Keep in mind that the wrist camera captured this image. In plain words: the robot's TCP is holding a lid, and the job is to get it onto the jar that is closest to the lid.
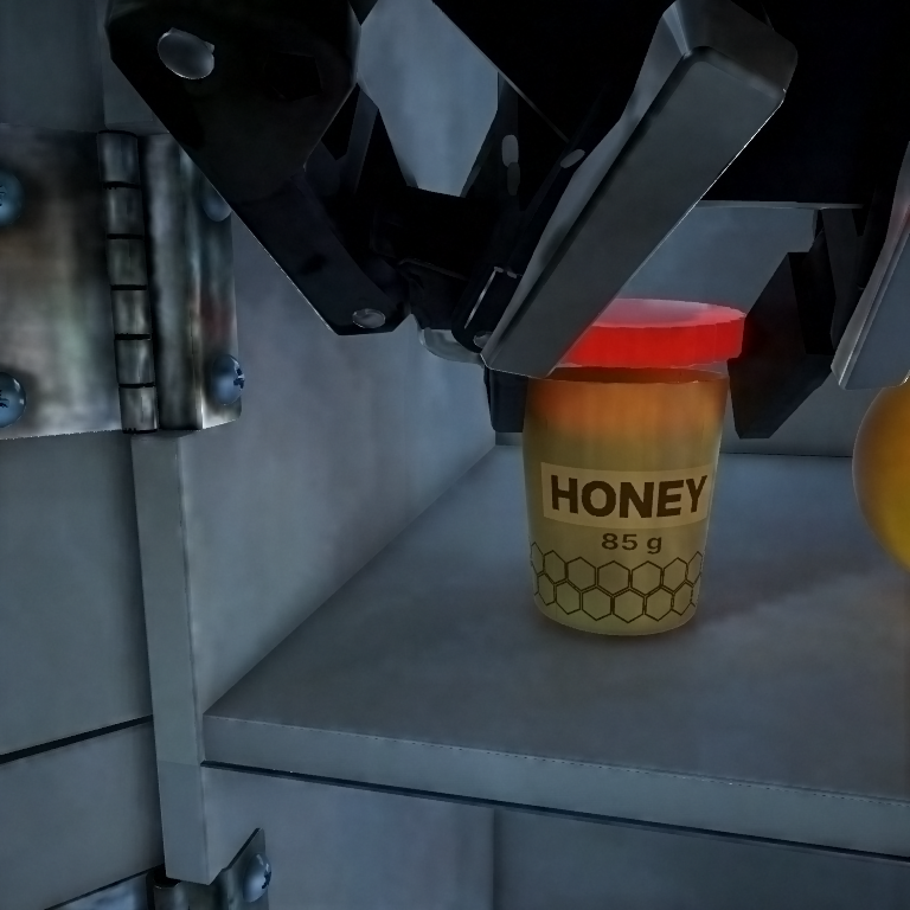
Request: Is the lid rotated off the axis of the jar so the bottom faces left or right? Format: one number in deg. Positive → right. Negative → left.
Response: -1
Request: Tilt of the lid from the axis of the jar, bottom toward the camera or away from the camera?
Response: Away
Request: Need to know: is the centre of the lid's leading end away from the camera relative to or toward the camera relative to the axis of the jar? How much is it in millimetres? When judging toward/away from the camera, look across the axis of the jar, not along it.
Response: Hard to tell from this view: probably between 9.0 mm toward and 5.0 mm away. A closer look or another angle would help.
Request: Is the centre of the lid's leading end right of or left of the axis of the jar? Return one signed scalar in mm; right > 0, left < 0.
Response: 0.3
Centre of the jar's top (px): [620, 373]
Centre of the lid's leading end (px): [623, 346]
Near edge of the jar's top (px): [620, 383]
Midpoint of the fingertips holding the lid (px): [621, 397]
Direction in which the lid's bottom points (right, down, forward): [0.01, 0.95, 0.30]
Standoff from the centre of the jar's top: 5.7 mm
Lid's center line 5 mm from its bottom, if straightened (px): [623, 323]
